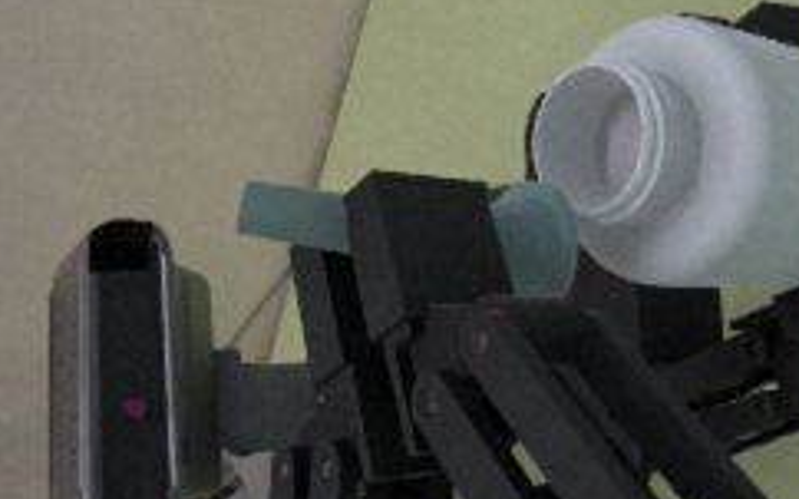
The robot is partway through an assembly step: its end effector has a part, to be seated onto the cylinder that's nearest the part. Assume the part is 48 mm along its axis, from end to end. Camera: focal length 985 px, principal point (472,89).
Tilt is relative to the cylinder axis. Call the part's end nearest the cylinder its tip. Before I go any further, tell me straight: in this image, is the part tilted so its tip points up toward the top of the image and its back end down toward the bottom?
No

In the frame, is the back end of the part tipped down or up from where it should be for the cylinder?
up

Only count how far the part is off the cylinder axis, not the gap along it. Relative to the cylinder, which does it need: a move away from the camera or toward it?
toward

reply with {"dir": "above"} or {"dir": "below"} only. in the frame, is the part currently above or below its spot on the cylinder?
{"dir": "below"}

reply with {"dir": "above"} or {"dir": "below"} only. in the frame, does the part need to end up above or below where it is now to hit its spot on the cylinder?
{"dir": "above"}

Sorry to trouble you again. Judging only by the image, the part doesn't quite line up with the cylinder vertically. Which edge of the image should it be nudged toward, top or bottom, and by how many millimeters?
Top, 17.9 mm

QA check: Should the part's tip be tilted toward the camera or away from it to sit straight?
The tip should be tilted 3.6° away from the camera.

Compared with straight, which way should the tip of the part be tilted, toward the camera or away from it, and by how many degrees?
Away from the camera, 3.6°
